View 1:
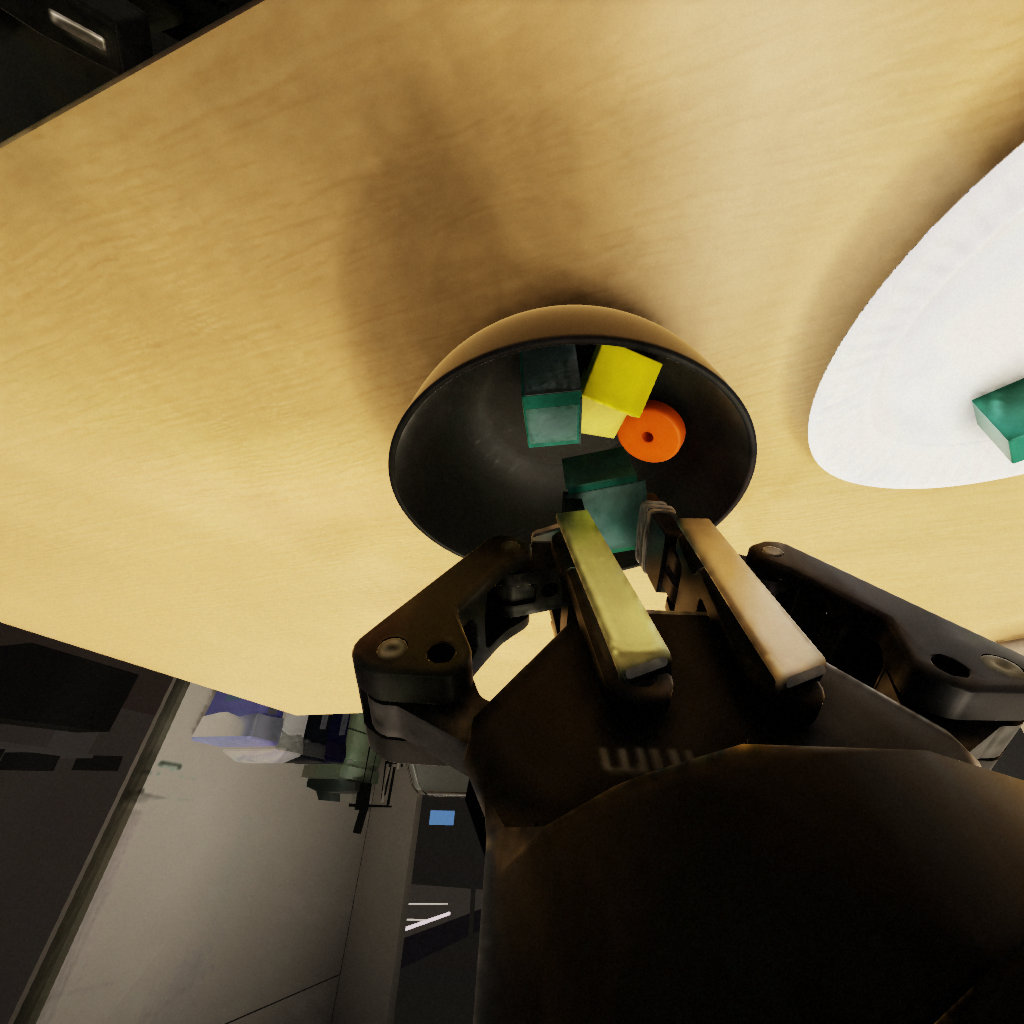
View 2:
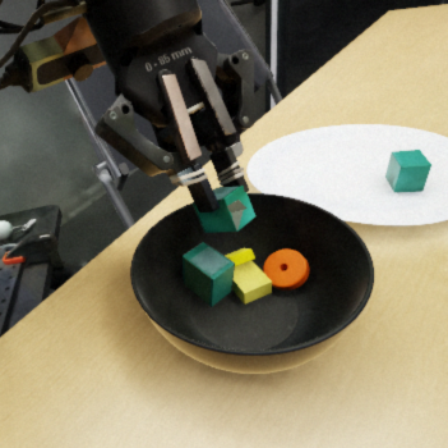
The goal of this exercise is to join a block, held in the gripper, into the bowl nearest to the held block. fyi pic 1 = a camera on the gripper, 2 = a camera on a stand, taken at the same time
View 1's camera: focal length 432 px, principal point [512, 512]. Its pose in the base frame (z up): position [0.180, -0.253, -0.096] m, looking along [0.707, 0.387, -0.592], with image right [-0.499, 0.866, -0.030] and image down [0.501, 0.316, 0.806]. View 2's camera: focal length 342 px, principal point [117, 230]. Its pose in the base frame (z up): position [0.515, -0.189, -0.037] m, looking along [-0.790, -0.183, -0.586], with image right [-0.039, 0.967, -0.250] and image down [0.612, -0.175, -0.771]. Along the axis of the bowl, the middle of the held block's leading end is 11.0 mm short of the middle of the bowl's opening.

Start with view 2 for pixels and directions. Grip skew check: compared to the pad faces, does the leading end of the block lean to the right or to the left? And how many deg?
Right, 1°

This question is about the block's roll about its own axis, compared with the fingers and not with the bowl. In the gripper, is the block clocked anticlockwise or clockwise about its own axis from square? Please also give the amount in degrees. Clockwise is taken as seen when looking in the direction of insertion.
Anticlockwise, 14°

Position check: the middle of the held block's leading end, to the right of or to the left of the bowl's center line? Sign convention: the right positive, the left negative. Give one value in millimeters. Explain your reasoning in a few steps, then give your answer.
Leading end at [230, 225], bowl at [237, 254]
Gap along the axis ≈ 11.0 mm
Pushed straight in, it lands at [231, 235]
Its miss has a component of 5.5 px to the left
Scale that way ≈ 1.31 px/mm
Offset = 5.5 / 1.31 = 4.2 mm
=> -4.2

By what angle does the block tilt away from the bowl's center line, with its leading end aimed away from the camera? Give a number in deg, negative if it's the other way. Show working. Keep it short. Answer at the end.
Leading end at [230, 225]
20 mm back along its center line: [221, 203]
If it were straight, that would be at [228, 205]
The difference has a component of 4.4 px further from the camera
At about 0.73 px/mm, that's 4.4 / 0.73 = 6.0 mm
Its back end leans asin(6.0 / 20) = 17° that way, so its leading end points nearer to the camera
=> -17

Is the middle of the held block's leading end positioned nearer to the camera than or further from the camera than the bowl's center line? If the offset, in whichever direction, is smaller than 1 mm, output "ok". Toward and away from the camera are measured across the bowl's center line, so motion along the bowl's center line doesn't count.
Further

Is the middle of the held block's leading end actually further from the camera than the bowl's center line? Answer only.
Yes
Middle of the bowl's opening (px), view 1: [565, 496]
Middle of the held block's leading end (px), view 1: [597, 487]
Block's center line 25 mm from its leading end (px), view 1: [605, 515]
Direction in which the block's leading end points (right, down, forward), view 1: [0.05, -0.49, 0.87]
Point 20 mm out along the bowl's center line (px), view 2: [236, 235]
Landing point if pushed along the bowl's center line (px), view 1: [595, 468]

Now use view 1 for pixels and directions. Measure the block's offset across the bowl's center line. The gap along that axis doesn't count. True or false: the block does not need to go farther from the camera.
False

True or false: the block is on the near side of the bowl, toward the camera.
True
